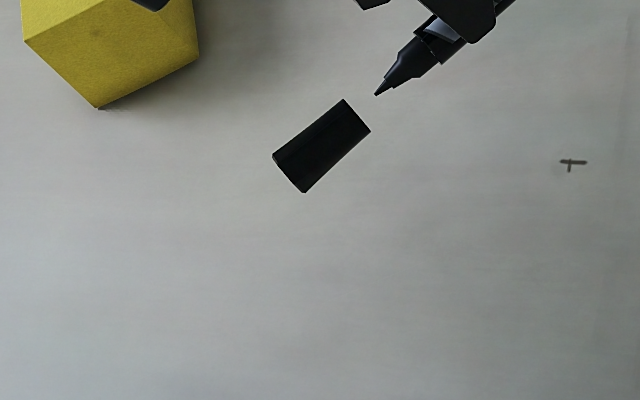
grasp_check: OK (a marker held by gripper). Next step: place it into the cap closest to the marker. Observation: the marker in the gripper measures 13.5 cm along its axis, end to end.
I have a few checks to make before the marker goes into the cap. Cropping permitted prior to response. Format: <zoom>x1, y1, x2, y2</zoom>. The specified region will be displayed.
<zoom>290, 10, 450, 170</zoom>
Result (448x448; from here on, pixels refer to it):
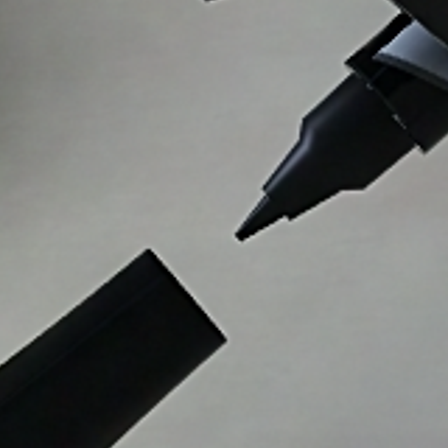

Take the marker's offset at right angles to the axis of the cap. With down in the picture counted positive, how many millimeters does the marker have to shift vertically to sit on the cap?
1.2 mm

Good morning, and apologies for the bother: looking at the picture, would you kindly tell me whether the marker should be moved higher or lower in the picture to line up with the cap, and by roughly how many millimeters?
Lower, by 1.2 mm

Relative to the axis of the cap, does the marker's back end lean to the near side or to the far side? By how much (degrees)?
1 deg to the near side
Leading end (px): x=237, y=238
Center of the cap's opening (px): x=188, y=294
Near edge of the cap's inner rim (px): x=189, y=293
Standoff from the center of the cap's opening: 8.7 mm
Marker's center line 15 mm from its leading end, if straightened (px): x=334, y=155
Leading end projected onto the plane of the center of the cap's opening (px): x=181, y=286
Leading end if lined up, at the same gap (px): x=244, y=246
